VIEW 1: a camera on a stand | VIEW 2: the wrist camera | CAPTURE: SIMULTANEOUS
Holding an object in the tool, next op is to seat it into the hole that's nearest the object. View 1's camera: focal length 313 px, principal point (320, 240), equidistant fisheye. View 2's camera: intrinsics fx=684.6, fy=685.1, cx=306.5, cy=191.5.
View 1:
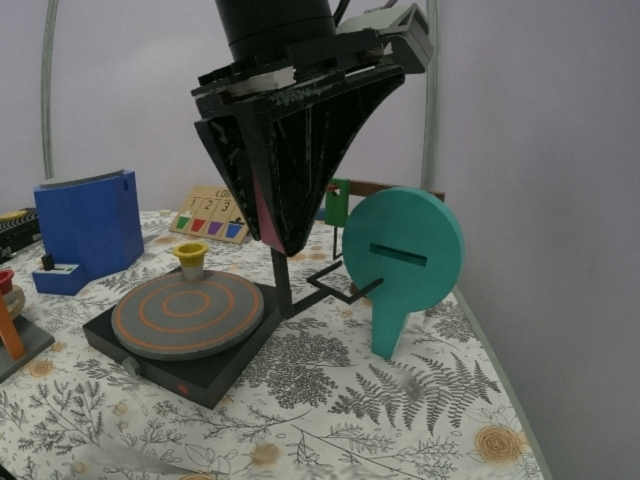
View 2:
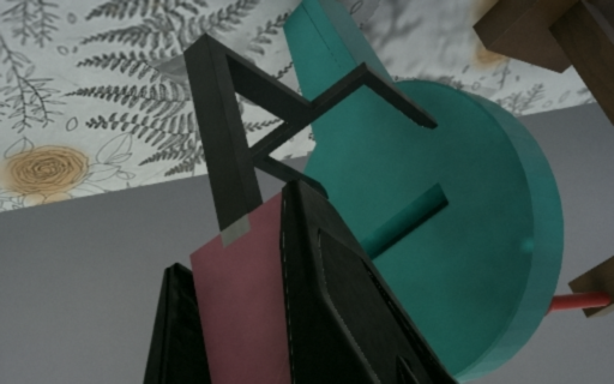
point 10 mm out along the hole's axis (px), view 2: (372, 230)
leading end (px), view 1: (361, 270)
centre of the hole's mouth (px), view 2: (391, 232)
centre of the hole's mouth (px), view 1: (397, 254)
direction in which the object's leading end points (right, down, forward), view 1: [0.73, -0.33, 0.61]
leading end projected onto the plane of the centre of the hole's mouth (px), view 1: (372, 261)
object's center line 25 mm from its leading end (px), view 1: (339, 283)
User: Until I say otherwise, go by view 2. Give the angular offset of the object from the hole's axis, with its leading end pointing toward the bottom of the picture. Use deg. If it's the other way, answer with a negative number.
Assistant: +13.6
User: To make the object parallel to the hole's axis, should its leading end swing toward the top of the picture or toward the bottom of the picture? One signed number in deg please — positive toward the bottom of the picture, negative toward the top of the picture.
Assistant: -13.6
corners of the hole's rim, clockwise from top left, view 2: (341, 256), (438, 181), (449, 204), (349, 277)
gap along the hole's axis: 22 mm
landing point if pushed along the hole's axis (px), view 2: (420, 169)
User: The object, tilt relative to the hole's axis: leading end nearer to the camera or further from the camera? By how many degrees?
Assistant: further, 5.7°
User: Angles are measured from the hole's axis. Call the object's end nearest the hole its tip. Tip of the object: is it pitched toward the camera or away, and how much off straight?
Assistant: Away, 5.7°
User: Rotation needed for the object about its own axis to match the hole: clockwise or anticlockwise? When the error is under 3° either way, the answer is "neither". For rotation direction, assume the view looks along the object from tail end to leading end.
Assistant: neither
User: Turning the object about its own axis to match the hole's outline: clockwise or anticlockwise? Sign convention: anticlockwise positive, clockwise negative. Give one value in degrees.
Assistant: -1.0
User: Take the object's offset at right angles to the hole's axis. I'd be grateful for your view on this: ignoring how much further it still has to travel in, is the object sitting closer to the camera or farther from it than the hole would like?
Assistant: closer
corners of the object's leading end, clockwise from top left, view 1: (340, 259), (383, 278), (383, 282), (340, 263)
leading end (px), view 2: (377, 161)
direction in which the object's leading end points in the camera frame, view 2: [0.62, 0.31, 0.73]
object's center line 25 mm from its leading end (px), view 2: (330, 132)
